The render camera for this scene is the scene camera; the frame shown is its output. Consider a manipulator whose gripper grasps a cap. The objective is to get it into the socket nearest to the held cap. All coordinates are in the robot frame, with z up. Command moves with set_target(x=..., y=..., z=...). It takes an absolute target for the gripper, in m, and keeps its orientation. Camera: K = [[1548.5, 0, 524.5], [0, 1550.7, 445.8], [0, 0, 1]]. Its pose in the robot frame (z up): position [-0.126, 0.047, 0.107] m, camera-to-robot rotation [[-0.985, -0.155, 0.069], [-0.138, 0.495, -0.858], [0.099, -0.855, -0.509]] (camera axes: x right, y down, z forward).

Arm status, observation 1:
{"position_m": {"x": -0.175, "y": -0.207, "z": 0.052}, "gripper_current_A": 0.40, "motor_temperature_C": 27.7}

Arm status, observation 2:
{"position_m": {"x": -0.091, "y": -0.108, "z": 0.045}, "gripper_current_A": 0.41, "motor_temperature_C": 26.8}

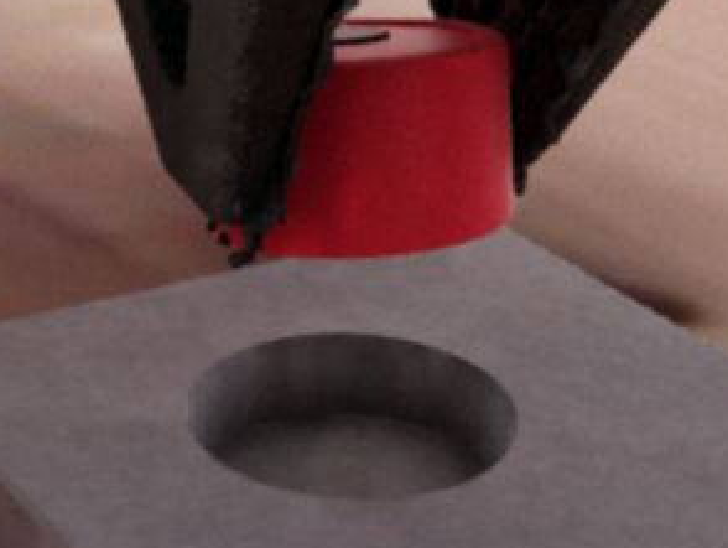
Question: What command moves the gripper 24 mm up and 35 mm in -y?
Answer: set_target(x=-0.091, y=-0.143, z=0.069)

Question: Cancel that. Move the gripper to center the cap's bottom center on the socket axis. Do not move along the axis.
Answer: set_target(x=-0.091, y=-0.107, z=0.045)
